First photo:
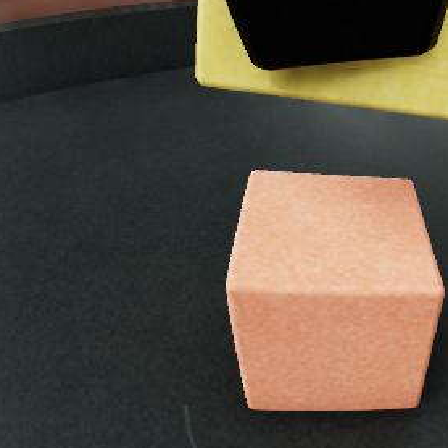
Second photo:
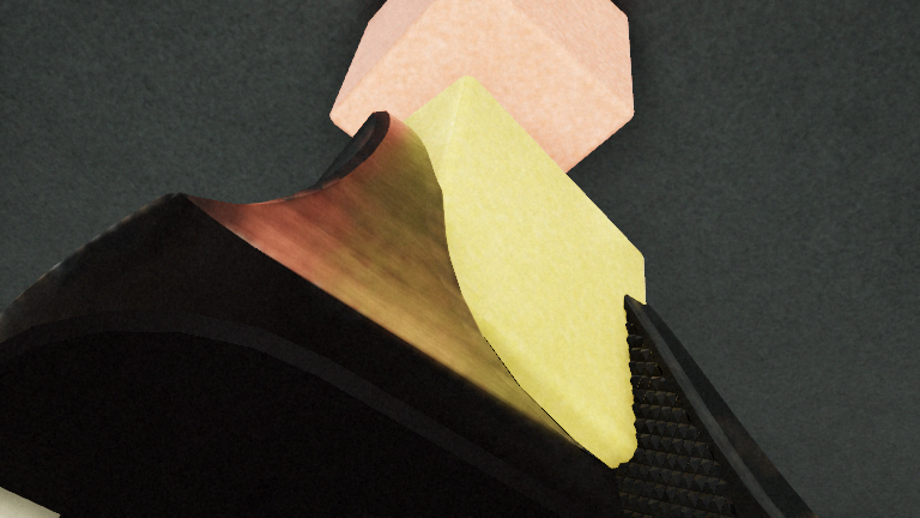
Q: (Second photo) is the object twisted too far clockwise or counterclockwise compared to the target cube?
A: clockwise
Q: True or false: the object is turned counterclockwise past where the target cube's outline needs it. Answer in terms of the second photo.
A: False
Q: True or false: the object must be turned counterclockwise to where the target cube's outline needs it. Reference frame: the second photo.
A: True
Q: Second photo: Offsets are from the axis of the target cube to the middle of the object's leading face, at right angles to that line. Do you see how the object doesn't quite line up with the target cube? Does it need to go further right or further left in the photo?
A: It needs to go further left.
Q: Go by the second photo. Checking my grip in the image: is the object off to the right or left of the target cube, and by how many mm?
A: Right, 0.6 mm
